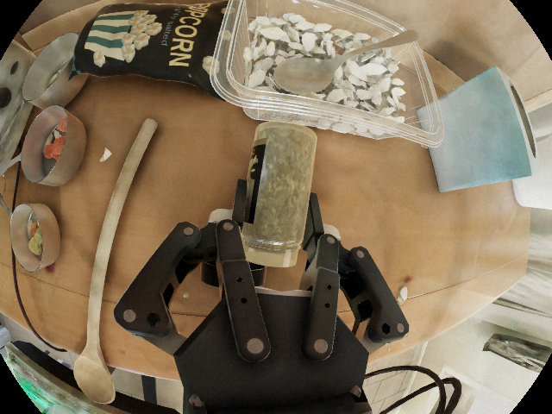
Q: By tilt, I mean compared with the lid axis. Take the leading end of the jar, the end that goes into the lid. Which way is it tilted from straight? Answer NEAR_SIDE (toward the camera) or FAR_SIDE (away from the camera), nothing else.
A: FAR_SIDE
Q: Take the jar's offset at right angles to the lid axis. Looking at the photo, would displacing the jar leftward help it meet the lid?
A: Yes
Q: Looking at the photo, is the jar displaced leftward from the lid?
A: No
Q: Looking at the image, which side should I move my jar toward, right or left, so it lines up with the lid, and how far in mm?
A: Left, 22.1 mm
